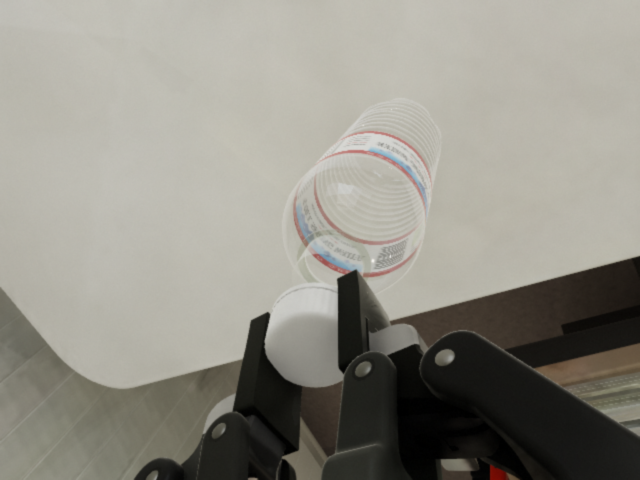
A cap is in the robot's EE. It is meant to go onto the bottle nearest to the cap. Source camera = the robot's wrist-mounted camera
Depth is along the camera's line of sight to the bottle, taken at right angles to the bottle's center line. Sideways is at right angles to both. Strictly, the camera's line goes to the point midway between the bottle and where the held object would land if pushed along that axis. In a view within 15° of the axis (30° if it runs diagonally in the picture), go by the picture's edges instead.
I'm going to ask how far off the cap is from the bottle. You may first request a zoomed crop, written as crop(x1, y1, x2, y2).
crop(220, 210, 460, 450)
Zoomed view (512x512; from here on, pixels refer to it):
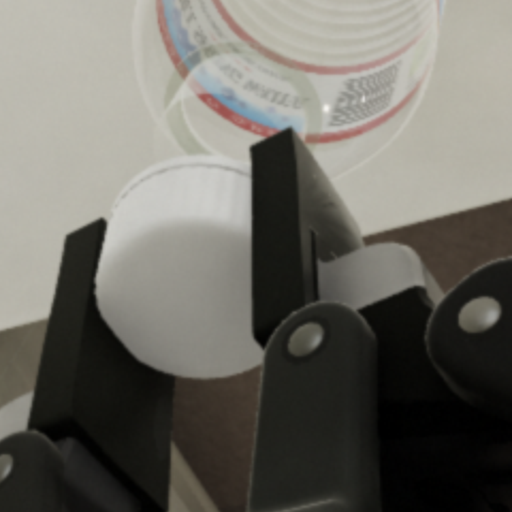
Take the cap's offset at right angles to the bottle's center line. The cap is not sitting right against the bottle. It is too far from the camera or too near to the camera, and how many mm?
Too near to the camera, by 4.8 mm.
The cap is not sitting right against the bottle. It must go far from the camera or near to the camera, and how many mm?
Far from the camera, by 4.8 mm.
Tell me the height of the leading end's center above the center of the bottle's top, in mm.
39.6 mm
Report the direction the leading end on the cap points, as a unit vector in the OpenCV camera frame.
[0.06, -0.44, 0.90]
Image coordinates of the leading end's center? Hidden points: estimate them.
(204, 237)
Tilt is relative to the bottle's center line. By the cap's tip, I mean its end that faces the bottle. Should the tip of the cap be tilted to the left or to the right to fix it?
The tip should be tilted to the right.
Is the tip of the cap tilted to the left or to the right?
The tip is tilted to the left.
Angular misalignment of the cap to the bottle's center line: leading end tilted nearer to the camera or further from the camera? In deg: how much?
Further, 7°
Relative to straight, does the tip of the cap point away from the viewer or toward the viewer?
away
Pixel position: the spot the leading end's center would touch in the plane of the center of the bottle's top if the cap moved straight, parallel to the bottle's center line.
(268, 105)
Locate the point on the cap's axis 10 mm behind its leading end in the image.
(199, 280)
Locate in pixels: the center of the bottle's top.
(240, 116)
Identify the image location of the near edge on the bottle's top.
(272, 52)
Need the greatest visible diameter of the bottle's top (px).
162 px
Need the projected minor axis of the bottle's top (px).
134 px
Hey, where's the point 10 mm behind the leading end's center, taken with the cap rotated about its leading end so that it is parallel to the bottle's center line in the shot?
(183, 280)
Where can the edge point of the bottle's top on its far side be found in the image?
(212, 174)
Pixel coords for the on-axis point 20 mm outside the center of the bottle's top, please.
(209, 176)
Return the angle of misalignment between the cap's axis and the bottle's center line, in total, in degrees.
13°
